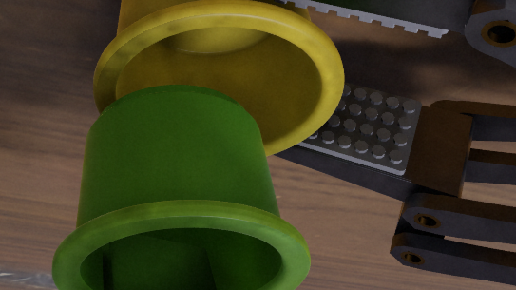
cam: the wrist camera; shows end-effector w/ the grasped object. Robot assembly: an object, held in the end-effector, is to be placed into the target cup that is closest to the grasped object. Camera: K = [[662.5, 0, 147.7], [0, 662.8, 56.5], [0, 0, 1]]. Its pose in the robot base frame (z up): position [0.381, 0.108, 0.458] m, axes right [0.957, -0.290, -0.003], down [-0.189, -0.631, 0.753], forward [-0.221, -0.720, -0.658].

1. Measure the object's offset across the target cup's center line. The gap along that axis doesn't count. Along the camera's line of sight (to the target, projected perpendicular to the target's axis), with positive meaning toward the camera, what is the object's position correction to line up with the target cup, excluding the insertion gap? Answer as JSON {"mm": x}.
{"mm": 9.6}
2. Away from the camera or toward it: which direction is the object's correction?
Toward the camera.
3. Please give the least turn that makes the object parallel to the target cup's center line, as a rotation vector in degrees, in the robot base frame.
[0, -2, 0]
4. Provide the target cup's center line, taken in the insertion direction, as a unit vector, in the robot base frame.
[0.00, 0.00, -1.00]
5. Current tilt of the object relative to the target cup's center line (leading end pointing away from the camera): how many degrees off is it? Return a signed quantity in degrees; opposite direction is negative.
0
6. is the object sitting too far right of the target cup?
no
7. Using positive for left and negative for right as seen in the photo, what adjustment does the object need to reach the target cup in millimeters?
-10.4 mm
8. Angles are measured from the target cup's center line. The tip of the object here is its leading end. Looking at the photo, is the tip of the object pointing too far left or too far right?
It's pointing too far left.
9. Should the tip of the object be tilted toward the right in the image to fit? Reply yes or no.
yes
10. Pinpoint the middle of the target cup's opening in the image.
[217, 99]
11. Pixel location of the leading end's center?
[172, 133]
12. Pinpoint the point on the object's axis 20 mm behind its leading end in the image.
[177, 212]
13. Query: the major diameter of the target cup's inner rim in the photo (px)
207 px
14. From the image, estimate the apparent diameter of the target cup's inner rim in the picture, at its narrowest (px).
125 px
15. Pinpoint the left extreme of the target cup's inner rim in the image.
[114, 104]
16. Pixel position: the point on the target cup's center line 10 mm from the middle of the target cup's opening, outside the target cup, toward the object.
[220, 137]
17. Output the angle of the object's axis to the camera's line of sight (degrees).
55°
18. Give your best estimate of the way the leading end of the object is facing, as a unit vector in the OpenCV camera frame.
[-0.03, -0.75, 0.66]
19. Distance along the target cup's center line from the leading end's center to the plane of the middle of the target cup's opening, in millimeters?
1.8 mm
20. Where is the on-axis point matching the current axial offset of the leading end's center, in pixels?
[217, 106]
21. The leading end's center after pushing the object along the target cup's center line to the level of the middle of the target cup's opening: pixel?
[172, 126]
